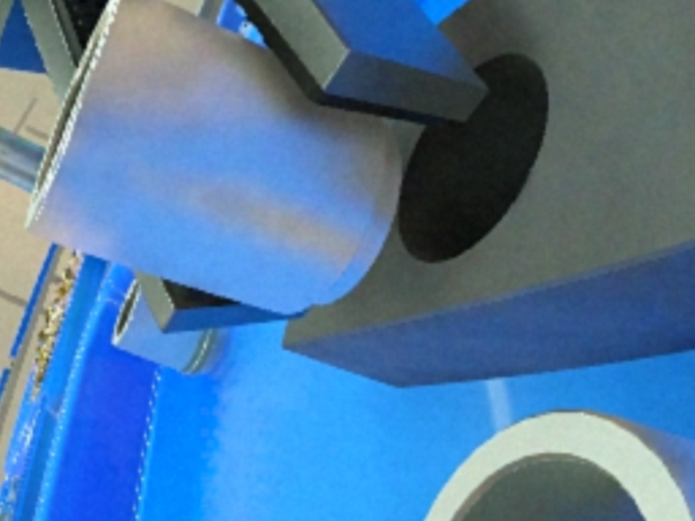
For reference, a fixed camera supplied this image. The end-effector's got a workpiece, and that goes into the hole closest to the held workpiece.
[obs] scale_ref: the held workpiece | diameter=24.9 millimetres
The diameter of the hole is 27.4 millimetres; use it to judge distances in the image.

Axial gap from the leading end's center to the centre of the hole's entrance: 12 mm
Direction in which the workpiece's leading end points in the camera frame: [0.82, 0.34, 0.46]
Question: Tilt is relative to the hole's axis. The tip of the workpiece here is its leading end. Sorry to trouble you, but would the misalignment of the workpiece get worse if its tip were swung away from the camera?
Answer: Yes
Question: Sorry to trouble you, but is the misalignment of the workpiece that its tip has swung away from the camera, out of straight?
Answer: Yes
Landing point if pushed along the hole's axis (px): (427, 250)
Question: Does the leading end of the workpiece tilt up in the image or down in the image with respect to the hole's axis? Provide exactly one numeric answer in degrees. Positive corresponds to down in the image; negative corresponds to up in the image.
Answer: -3
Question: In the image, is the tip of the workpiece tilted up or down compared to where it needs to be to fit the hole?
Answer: up
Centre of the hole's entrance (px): (465, 154)
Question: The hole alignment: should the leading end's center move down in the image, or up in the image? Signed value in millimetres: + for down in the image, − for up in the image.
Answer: -12
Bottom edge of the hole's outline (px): (413, 257)
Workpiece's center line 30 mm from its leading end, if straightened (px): (86, 89)
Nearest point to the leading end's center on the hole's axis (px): (386, 109)
